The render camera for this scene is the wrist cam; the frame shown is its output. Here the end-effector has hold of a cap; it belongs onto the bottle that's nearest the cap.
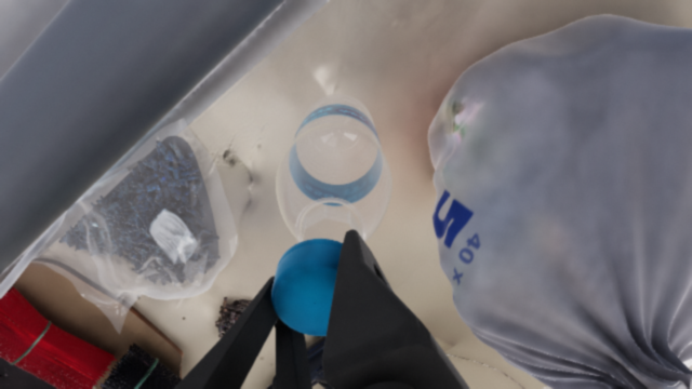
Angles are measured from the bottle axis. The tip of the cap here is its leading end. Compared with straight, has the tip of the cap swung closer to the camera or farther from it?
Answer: closer

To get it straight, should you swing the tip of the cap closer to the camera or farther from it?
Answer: farther

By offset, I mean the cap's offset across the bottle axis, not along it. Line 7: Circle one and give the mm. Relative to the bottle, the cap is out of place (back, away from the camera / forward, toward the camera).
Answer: Back, away from the camera, 2.3 mm

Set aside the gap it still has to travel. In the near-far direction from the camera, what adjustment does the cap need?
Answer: Move it nearer the camera.

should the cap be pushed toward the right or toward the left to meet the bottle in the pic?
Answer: toward the right
